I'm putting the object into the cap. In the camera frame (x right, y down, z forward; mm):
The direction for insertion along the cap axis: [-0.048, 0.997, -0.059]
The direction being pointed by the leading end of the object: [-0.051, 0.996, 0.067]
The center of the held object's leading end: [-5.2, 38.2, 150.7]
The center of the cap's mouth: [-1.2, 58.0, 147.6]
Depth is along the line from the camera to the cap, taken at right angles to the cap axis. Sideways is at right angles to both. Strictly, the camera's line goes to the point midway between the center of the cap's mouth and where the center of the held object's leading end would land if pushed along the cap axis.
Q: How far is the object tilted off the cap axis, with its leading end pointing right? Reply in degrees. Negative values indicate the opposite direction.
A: 0

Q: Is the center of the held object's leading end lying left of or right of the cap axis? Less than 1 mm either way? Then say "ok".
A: left

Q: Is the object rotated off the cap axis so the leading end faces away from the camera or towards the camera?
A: away

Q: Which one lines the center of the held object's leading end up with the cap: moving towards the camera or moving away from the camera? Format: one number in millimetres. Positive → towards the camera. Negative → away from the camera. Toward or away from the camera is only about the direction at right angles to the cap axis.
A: 2
